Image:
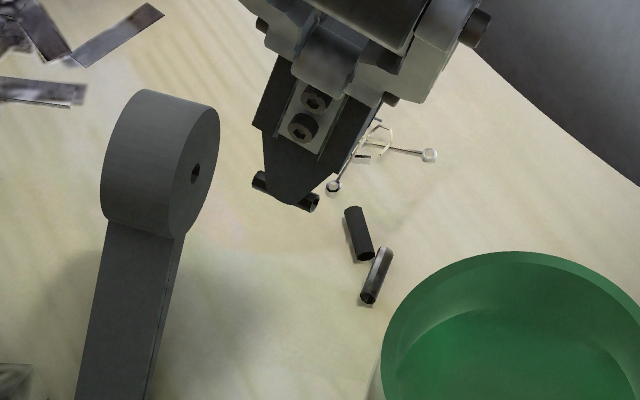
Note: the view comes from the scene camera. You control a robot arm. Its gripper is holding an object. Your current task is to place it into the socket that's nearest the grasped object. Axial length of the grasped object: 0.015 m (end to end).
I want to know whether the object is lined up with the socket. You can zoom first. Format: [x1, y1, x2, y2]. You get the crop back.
[150, 60, 360, 270]
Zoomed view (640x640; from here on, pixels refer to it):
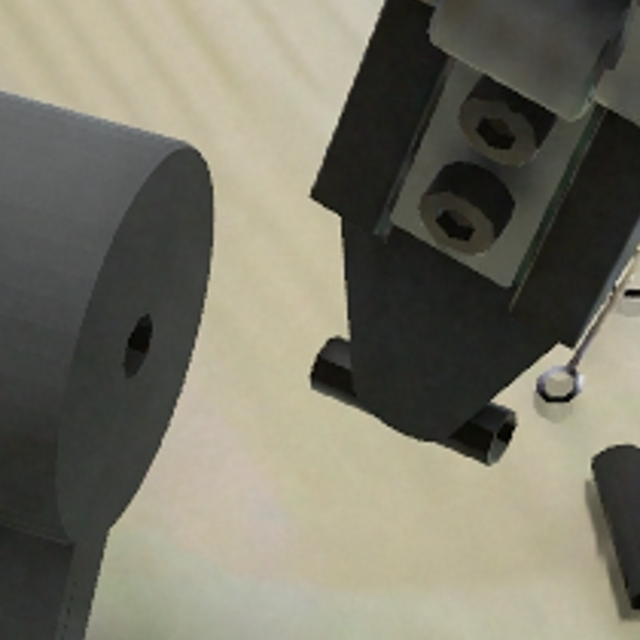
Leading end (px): (324, 362)
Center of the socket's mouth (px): (138, 346)
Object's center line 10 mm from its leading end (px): (444, 413)
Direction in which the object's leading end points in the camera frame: [-0.89, -0.38, 0.25]
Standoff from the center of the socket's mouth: 16.4 mm
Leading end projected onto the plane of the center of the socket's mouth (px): (120, 304)
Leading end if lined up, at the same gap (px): (337, 403)
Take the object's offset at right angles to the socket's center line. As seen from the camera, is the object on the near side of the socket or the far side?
near
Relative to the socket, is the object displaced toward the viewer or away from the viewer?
Toward the viewer
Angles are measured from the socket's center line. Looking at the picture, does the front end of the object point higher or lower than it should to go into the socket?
higher
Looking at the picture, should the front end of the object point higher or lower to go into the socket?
lower
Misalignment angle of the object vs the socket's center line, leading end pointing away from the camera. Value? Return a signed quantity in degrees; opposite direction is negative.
+3.5
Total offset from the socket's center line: 8.2 mm
